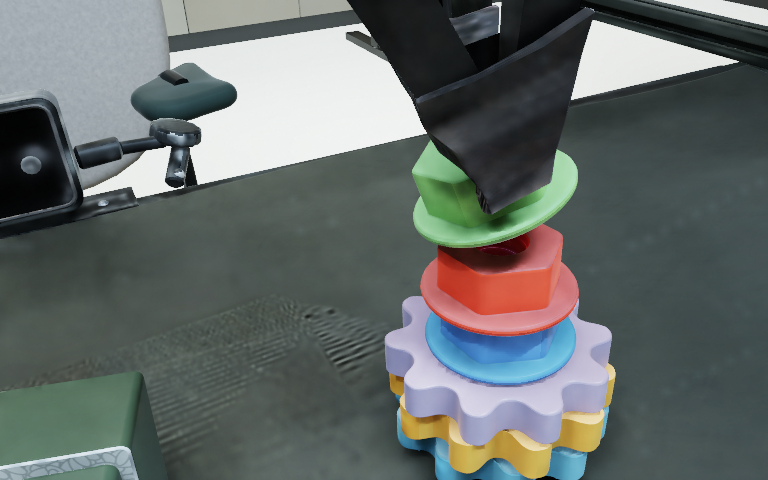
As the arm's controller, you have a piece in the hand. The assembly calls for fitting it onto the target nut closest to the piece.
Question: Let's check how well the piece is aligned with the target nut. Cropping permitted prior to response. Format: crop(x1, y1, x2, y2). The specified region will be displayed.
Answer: crop(370, 10, 650, 290)
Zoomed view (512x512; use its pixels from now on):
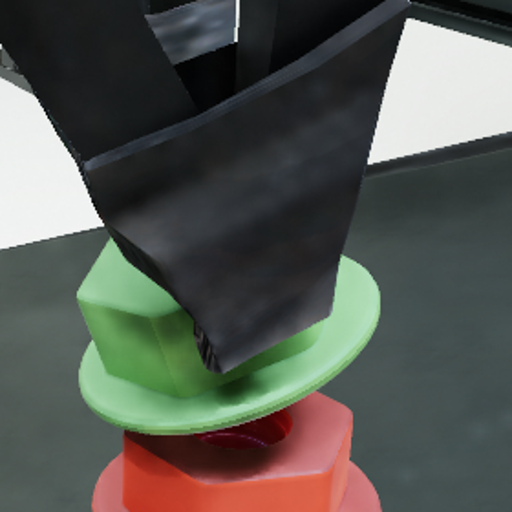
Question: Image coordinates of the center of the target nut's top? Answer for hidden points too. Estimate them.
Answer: (239, 419)
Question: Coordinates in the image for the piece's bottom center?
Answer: (227, 344)
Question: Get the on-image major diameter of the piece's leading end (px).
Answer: 313
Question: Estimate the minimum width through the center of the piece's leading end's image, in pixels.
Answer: 153
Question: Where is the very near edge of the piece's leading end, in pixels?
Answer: (225, 433)
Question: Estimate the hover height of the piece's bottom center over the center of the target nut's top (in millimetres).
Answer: 9.8
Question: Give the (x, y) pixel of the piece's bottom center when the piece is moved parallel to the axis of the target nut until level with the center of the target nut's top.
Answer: (223, 418)
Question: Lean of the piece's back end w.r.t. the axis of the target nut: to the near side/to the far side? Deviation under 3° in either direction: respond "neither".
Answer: Near side
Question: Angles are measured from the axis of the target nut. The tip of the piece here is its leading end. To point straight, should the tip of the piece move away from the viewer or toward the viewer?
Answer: toward
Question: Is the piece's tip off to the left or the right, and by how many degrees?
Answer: The right, 20°
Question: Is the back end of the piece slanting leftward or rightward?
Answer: It slants leftward.
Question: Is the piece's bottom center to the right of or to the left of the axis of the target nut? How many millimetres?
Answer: 1.8 mm left
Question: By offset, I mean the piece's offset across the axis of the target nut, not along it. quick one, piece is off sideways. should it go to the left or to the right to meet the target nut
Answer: to the right
